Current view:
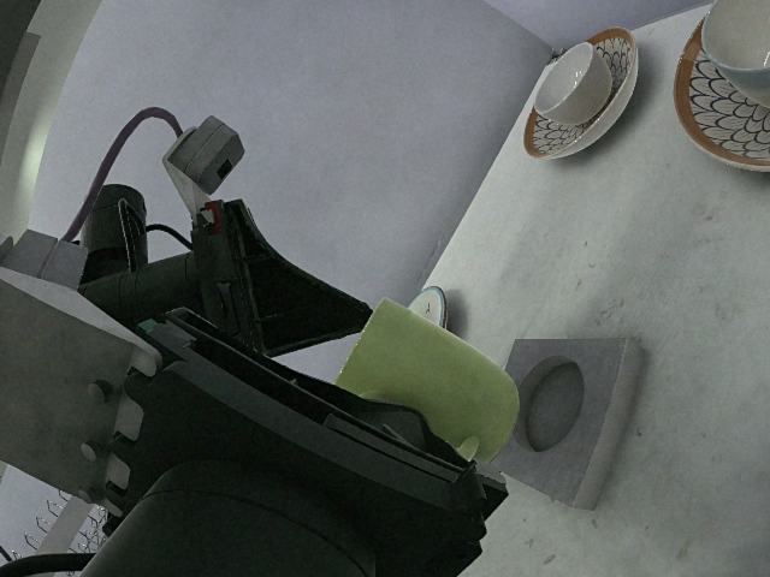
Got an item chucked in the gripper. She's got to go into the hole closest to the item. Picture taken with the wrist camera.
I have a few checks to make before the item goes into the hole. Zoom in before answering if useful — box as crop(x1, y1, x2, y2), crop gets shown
crop(300, 210, 660, 570)
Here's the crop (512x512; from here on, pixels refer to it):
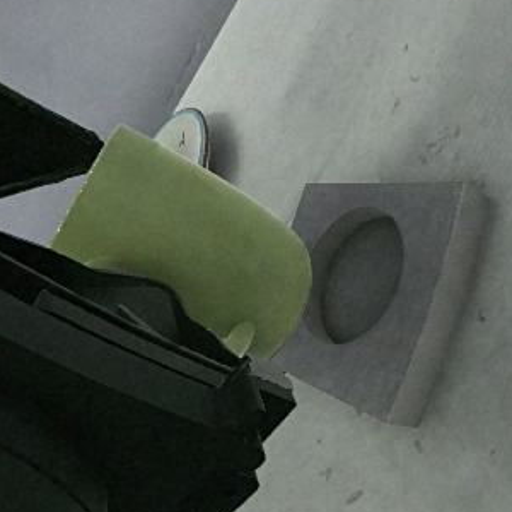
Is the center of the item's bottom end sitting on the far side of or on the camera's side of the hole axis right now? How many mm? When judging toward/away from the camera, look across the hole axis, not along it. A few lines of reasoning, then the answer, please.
Leading end at (276, 311), hole at (347, 274)
Gap along the axis ≈ 42.1 mm
Pushed straight in, it lands at (340, 332)
Its miss has a component of 14.7 px towards the camera
Scale that way ≈ 1.31 px/mm
Offset = 14.7 / 1.31 = 11.2 mm
=> Camera's side, 11.2 mm
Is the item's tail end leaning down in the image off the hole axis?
No
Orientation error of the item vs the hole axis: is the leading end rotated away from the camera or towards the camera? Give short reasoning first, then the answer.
If it were straight, the item would be seen about 54° from end-on
It's seen about 68° from end-on
Its tail end leans 68 - 54 = 14° away from the camera, so its leading end points towards the camera
=> Towards
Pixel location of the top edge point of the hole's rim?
(371, 206)
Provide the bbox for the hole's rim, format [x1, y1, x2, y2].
[299, 206, 403, 344]
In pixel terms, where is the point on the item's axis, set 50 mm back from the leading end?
(180, 263)
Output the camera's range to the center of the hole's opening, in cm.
28.3 cm
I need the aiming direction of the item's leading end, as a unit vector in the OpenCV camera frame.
[0.88, 0.48, -0.05]
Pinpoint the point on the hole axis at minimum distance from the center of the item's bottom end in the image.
(287, 248)
